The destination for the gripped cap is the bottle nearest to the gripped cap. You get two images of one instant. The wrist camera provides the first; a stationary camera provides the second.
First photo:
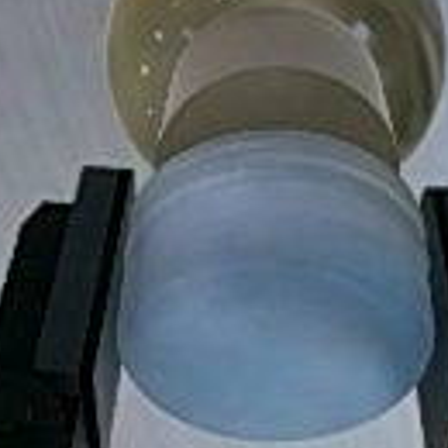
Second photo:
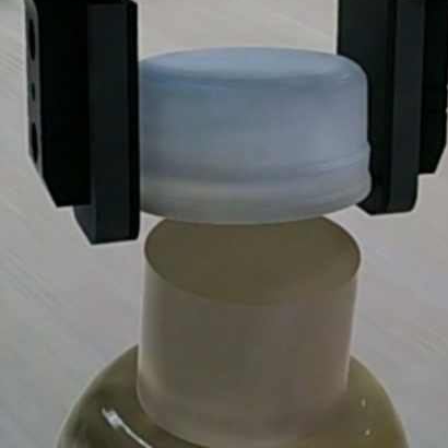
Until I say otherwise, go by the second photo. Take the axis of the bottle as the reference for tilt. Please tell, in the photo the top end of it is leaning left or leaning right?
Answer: left

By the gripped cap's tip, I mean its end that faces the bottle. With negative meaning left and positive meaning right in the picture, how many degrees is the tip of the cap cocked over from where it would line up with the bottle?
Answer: 5°

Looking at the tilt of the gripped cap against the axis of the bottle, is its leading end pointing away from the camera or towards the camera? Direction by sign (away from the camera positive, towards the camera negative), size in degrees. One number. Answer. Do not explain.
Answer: -11

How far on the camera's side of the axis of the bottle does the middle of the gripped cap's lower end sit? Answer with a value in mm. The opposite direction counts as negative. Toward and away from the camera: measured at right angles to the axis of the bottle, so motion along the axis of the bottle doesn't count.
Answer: -5

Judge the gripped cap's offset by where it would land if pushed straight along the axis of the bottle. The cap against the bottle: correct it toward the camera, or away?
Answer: toward the camera
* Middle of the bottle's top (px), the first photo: (276, 179)
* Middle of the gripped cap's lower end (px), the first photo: (275, 244)
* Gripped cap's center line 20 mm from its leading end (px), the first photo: (275, 359)
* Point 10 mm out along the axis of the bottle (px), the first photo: (276, 217)
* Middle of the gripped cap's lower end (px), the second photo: (246, 188)
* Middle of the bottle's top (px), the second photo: (254, 248)
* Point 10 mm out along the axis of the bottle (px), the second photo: (258, 193)
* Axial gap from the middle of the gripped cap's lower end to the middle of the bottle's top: 8 mm
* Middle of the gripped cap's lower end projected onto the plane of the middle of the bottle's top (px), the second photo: (242, 232)
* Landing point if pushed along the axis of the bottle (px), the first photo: (275, 213)

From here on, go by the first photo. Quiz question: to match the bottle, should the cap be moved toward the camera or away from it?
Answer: Toward it

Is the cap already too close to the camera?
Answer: No
